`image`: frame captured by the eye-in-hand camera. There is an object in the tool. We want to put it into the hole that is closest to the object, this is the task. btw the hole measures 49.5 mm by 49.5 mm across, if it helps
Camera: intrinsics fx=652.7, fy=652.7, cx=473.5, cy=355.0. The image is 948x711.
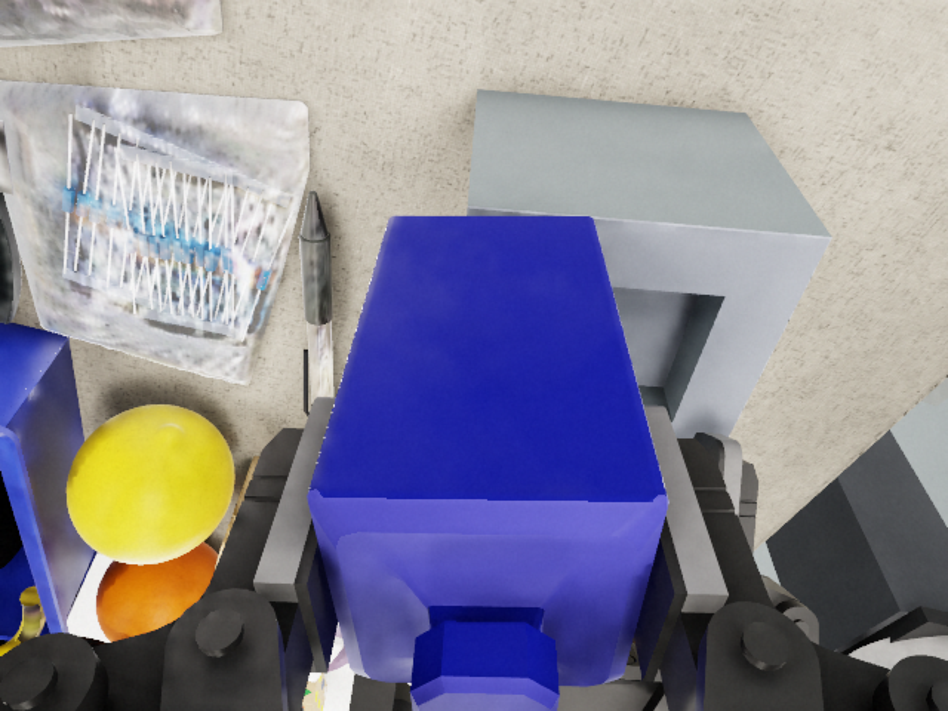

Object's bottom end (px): x=490, y=301
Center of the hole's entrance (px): x=611, y=357
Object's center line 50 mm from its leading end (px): x=488, y=457
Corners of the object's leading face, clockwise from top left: x=387, y=213, x=594, y=214, x=577, y=375, x=403, y=373
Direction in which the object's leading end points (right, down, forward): [0.03, -0.61, 0.79]
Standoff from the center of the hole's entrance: 16.1 mm
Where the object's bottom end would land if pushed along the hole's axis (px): x=491, y=262
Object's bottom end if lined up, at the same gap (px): x=618, y=398
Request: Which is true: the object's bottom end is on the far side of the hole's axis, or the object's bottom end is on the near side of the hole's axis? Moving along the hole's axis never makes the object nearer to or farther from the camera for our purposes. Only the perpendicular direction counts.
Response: Near side
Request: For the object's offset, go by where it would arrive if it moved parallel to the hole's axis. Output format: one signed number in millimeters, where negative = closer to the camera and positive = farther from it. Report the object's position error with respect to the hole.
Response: -36.8
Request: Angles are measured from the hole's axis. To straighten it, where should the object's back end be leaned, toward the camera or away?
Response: It should be leaned away from the camera.
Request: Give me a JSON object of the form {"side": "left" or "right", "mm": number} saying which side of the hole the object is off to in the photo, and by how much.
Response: {"side": "left", "mm": 29.3}
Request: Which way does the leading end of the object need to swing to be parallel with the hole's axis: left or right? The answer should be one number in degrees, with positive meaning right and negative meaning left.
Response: +1
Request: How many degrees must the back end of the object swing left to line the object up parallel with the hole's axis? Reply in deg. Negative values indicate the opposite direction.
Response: +1
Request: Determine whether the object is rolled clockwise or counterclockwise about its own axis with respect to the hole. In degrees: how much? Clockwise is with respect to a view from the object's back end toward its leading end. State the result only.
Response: Counterclockwise, 5 degrees
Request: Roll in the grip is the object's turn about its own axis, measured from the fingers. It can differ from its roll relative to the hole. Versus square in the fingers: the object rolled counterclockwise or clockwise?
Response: Counterclockwise
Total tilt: 4 degrees
